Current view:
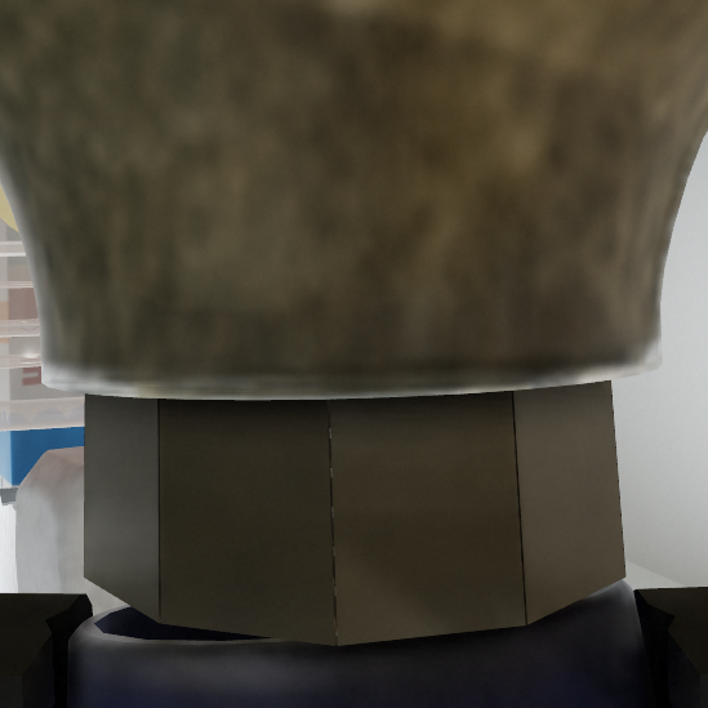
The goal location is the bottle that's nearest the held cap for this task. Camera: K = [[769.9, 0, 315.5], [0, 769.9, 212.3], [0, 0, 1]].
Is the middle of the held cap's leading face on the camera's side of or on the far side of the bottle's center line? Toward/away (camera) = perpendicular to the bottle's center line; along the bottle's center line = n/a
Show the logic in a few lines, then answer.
Leading end at [348, 593], bottle at [354, 531]
Gap along the axis ≈ 8.6 mm
Pushed straight on, it lands at [346, 510]
Its miss has a component of 21.5 px away from the camera
Scale that way ≈ 2.68 px/mm
Offset = 21.5 / 2.68 = 8.0 mm
Answer: Far side

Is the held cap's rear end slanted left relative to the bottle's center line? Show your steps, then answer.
Leading end at [348, 593]
10 mm back along its center line: [358, 701]
If it were straight, that would be at [352, 693]
The difference has a component of 6.0 px right
At about 9.63 px/mm, that's 6.0 / 9.63 = 0.6 mm
Its rear end leans asin(0.6 / 10) = 3° that way, so its leading end points left
Answer: No

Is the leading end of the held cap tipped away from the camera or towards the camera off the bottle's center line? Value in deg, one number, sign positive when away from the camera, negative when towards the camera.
13

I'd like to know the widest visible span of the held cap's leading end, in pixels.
562

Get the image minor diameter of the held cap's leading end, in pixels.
69

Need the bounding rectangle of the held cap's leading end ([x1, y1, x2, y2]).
[71, 561, 630, 646]

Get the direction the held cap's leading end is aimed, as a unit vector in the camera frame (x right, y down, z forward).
[-0.08, -0.93, 0.35]
